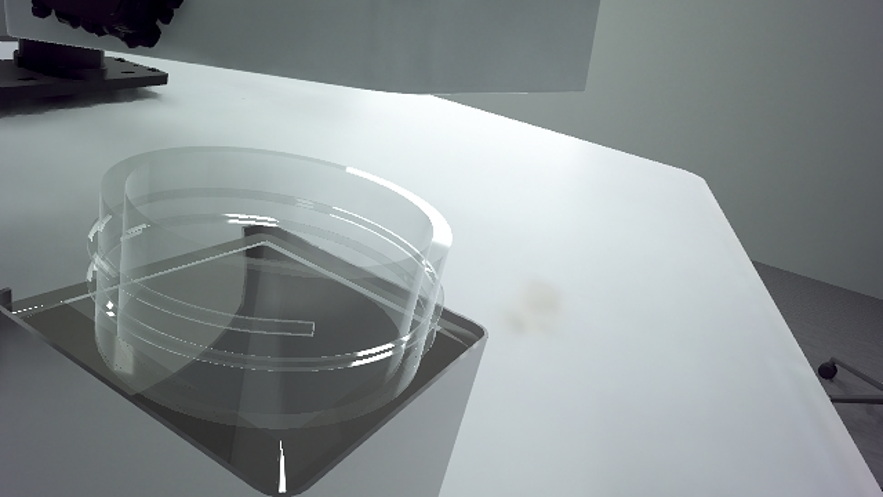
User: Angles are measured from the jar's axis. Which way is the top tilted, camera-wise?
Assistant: Away from the camera.

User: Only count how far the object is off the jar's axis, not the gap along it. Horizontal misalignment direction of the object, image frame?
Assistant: right

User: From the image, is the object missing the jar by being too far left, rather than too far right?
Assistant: No

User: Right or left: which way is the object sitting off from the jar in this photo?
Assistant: right

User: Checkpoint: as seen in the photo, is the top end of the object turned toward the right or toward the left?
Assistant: left

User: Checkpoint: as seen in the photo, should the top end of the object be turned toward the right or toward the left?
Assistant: right
